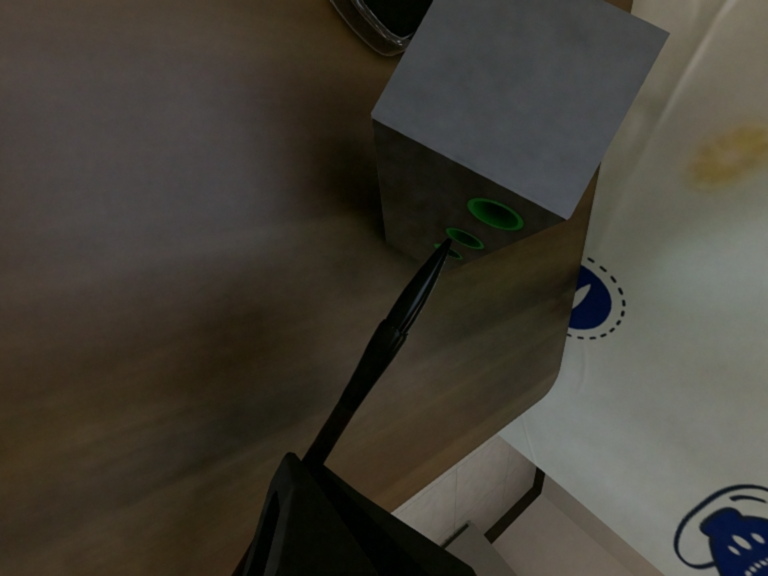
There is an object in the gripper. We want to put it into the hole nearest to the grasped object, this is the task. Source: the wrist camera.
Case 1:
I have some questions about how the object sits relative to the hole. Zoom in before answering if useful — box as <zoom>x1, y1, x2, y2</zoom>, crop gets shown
<zoom>380, 180, 510, 310</zoom>
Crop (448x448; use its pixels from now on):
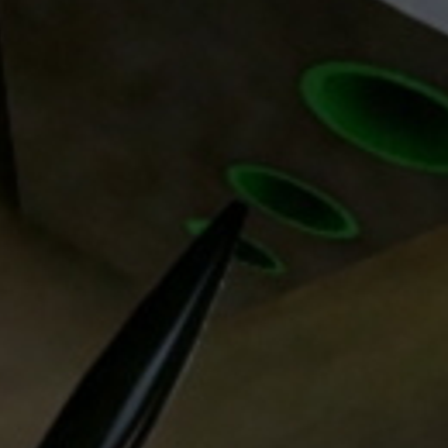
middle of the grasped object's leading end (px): (243, 200)
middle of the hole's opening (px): (291, 202)
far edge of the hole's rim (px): (282, 216)
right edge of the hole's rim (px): (345, 229)
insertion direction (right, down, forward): [0.48, -0.88, 0.01]
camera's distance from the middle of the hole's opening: 11.0 cm
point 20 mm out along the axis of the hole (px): (201, 366)
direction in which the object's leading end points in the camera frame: [0.52, -0.85, -0.08]
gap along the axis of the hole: 3 mm
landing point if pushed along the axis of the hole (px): (256, 177)
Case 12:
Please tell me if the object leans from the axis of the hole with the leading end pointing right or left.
right
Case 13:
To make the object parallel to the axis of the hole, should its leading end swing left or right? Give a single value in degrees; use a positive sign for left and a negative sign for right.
+3
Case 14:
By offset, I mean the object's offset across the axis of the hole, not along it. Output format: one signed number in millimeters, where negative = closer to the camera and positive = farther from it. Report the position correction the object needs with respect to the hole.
3
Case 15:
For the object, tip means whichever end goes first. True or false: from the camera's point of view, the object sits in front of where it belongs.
True
